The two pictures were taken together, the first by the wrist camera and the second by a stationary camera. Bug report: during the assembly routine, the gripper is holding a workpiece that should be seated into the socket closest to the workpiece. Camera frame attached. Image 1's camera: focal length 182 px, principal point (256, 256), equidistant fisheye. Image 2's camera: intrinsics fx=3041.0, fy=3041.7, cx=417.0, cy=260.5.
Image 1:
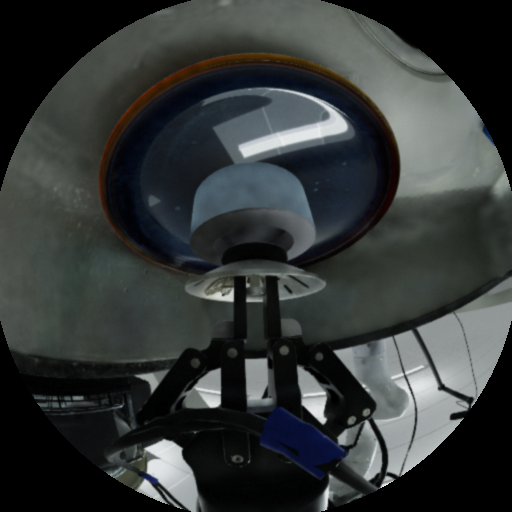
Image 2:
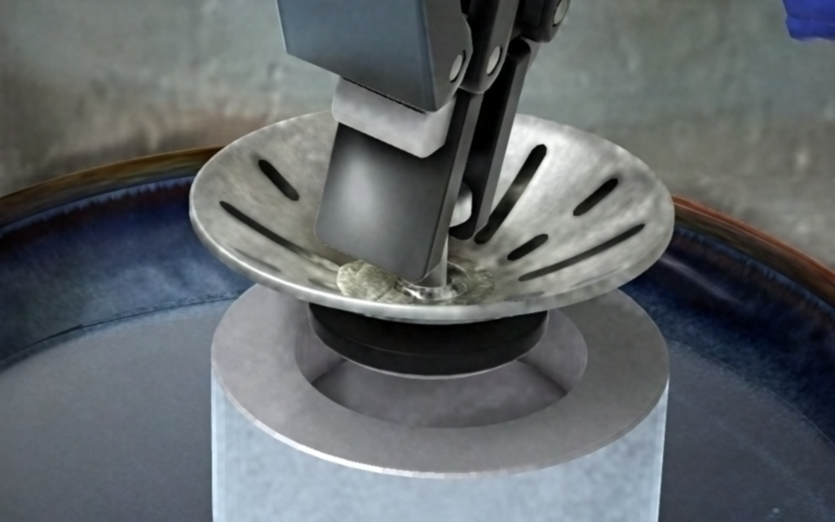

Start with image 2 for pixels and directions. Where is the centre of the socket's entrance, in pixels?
(440, 348)
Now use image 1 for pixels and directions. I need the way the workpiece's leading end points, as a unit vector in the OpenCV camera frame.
[-0.03, -0.93, 0.37]
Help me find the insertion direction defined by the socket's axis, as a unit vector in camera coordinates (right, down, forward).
[-0.09, -0.92, 0.39]
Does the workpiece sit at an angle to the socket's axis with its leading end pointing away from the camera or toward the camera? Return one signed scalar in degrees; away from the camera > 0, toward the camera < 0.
-1
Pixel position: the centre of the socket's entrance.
(253, 247)
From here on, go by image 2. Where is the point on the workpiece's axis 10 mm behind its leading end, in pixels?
(429, 282)
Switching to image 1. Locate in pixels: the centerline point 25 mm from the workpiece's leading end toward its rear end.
(255, 291)
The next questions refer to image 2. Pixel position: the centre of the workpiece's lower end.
(427, 333)
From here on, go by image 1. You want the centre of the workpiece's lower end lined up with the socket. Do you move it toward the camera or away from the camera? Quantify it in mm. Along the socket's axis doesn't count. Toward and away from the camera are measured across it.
Toward, 2.5 mm
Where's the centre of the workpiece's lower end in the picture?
(254, 252)
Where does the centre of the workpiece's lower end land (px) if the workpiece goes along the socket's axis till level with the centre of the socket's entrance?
(253, 249)
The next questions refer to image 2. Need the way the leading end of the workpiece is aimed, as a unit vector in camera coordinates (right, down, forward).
[-0.03, 0.90, 0.44]
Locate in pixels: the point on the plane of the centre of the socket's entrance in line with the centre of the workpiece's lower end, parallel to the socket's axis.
(427, 345)
